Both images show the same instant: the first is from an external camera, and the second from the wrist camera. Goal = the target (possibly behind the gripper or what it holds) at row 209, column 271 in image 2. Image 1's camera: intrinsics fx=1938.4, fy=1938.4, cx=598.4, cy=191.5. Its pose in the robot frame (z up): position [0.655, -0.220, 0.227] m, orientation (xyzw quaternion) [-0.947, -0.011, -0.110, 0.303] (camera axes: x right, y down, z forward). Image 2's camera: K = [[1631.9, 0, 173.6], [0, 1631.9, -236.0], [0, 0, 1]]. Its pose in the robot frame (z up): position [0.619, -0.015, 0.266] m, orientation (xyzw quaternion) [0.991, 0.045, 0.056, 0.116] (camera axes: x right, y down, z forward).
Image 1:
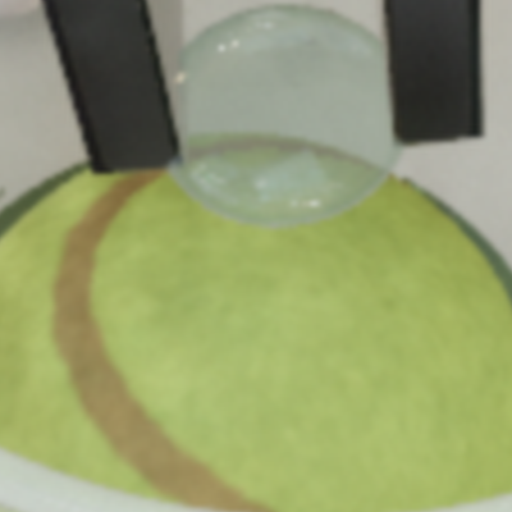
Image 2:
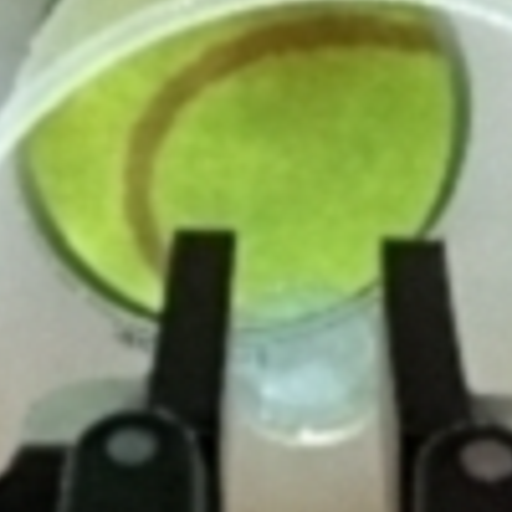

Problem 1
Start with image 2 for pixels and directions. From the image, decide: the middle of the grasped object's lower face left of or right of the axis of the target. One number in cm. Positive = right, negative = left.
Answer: -0.12
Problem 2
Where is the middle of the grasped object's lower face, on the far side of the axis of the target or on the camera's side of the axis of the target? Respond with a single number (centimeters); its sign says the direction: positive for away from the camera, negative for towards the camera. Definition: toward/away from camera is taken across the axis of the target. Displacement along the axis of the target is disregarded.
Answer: 0.33
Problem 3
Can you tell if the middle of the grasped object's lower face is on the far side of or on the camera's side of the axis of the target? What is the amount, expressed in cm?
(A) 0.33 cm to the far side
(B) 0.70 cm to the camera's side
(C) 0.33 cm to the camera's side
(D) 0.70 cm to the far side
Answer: A
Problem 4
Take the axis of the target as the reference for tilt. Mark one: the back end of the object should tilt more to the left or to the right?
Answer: right
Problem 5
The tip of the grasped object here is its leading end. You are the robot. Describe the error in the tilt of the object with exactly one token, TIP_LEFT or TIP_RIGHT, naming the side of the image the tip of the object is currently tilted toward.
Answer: TIP_RIGHT
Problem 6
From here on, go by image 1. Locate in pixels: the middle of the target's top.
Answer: (263, 270)
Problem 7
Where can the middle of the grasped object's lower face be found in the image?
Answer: (286, 133)
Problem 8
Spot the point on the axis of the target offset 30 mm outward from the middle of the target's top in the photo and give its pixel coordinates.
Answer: (291, 74)
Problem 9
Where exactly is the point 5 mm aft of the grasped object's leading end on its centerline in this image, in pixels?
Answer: (281, 98)
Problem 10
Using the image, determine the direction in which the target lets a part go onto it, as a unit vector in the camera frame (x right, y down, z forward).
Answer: [-0.22, 0.57, 0.79]
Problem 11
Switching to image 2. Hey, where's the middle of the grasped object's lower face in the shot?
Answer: (303, 348)
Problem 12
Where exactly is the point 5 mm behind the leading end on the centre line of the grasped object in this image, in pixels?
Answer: (303, 374)
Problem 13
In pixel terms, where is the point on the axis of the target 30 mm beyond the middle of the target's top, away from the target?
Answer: (311, 339)
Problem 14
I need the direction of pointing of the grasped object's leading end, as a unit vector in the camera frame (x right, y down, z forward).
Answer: [0.08, -0.26, 0.96]
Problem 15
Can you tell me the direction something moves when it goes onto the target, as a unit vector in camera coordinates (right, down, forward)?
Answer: [-0.10, -0.24, 0.97]
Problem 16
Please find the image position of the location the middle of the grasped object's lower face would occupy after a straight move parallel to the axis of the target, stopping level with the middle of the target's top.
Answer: (268, 233)
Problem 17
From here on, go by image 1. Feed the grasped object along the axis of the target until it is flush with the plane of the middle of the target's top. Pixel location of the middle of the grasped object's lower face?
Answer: (262, 302)
